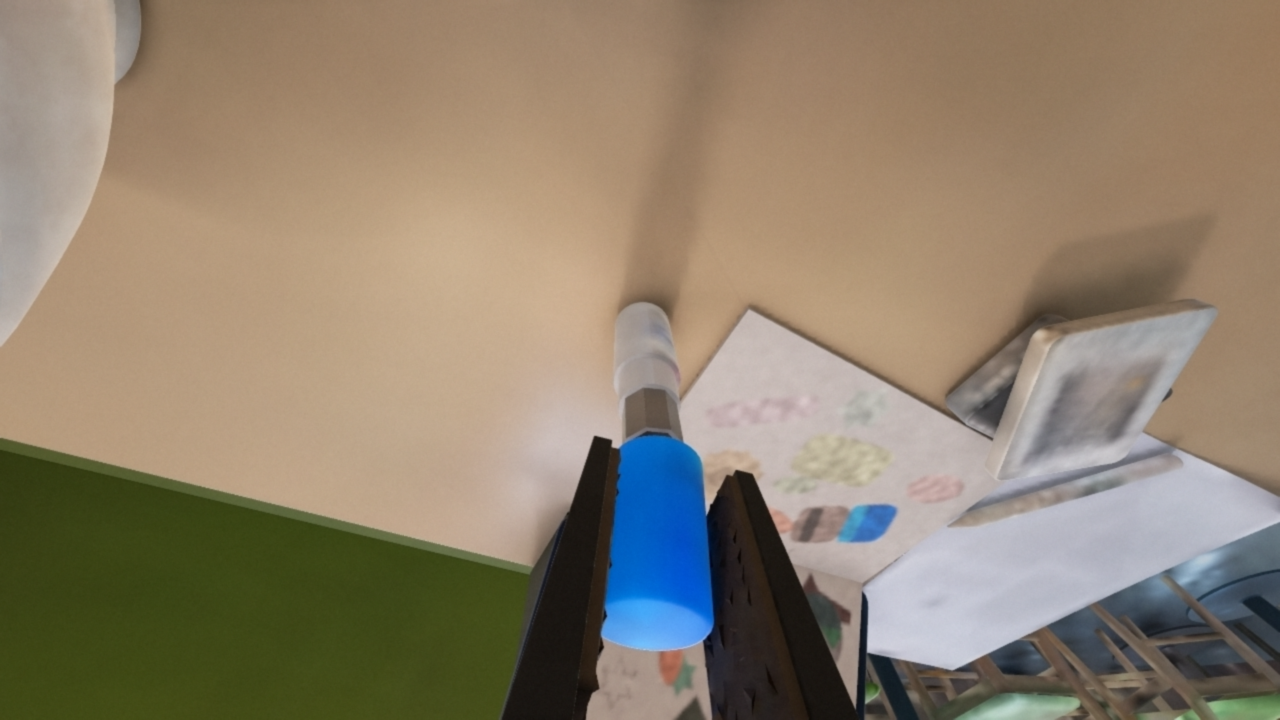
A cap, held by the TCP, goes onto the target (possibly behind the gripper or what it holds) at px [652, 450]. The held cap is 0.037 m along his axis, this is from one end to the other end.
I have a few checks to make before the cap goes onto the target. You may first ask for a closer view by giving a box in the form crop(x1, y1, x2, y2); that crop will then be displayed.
crop(540, 360, 870, 690)
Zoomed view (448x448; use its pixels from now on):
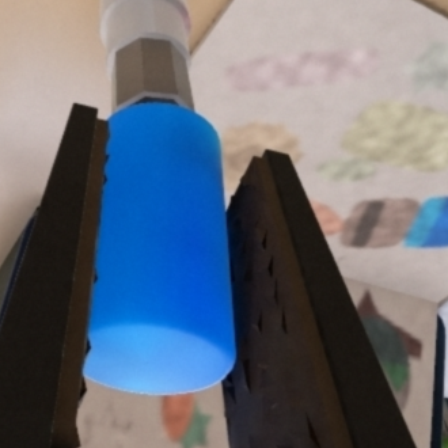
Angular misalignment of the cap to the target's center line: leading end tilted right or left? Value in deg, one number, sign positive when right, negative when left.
6.4
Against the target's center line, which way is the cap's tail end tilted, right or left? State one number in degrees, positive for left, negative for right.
6.4
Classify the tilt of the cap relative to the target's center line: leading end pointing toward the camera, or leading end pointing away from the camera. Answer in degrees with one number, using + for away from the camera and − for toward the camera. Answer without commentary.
-2.0
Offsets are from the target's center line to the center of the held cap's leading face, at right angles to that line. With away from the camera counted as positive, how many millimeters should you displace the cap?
7.3 mm
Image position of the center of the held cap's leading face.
[158, 145]
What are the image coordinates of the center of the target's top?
[153, 122]
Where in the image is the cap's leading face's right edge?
[221, 145]
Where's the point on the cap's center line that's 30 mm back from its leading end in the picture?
[150, 307]
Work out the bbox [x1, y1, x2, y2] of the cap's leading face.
[96, 101, 220, 184]
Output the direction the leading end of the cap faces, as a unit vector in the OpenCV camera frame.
[0.07, -0.57, 0.82]
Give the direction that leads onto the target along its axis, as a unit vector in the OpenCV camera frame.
[-0.04, -0.54, 0.84]
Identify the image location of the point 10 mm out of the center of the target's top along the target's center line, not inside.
[156, 158]
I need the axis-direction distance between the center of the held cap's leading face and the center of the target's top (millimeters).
13.3 mm
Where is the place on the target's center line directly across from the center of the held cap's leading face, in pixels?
[157, 171]
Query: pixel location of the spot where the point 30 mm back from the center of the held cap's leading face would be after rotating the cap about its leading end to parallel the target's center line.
[172, 303]
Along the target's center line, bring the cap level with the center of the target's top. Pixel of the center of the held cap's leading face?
[153, 97]
